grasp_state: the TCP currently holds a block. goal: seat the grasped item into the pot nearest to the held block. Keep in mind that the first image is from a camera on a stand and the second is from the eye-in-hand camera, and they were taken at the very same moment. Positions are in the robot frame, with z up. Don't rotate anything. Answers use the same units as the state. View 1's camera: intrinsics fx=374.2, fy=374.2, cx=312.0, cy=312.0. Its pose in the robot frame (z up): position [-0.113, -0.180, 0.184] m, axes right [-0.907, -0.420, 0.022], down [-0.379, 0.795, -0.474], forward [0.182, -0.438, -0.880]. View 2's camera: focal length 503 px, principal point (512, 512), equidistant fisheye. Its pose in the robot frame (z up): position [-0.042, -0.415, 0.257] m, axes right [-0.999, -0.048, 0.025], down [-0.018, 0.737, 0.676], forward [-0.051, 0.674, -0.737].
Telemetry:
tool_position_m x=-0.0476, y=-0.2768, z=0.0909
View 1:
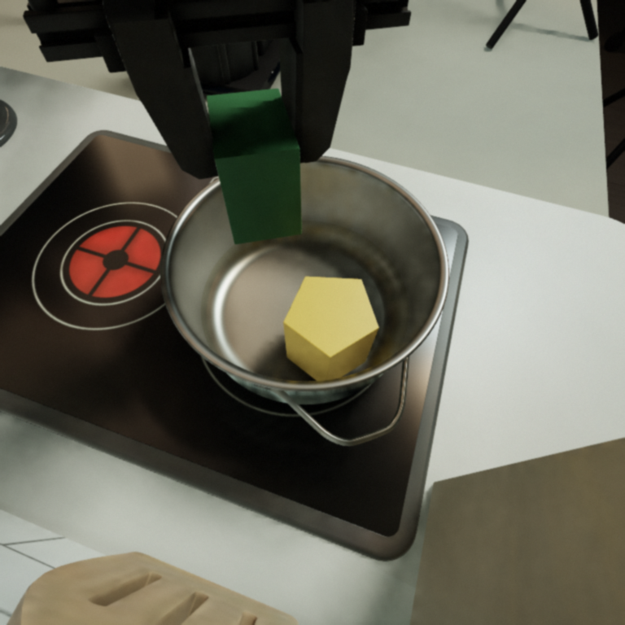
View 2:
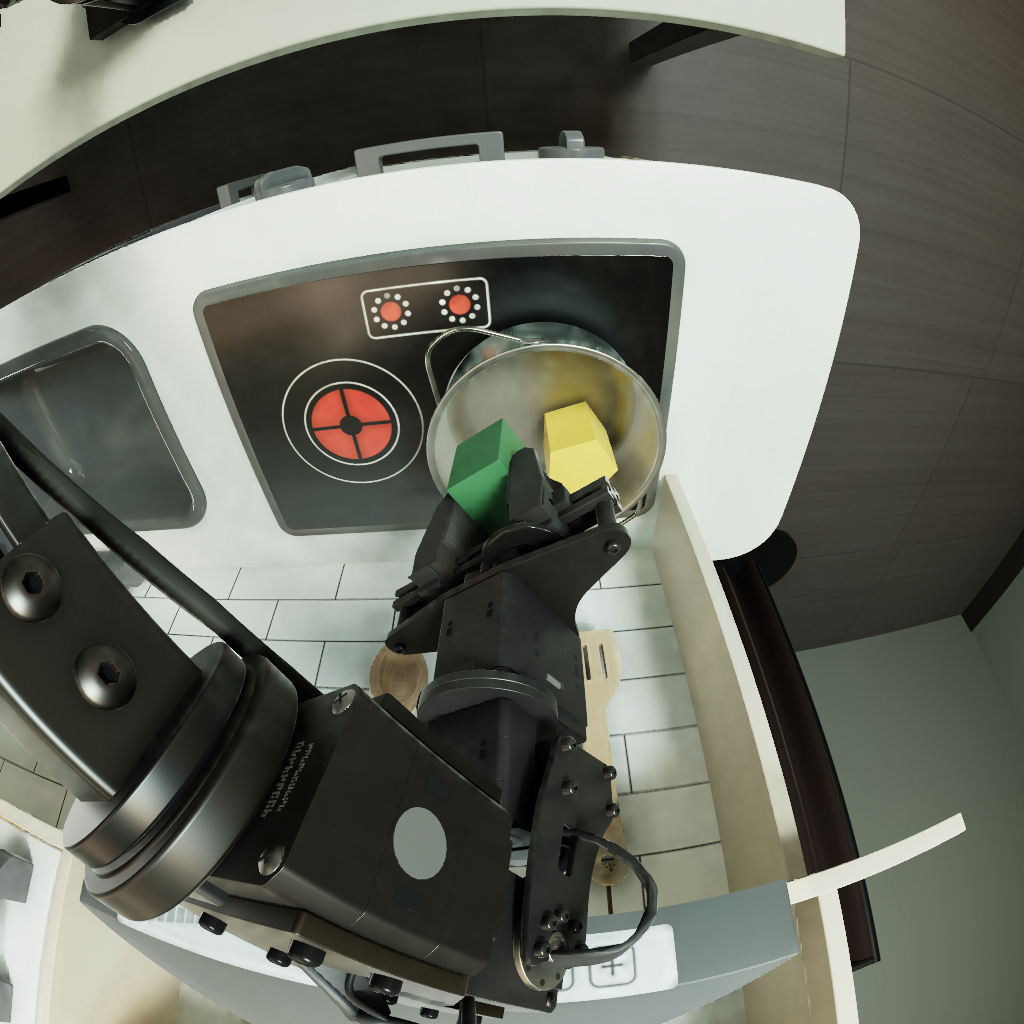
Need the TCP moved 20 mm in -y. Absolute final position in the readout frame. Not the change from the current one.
x=-0.0476, y=-0.2968, z=0.0909
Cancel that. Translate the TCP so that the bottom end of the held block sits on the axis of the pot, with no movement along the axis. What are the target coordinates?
x=-0.0701, y=-0.2721, z=0.0909
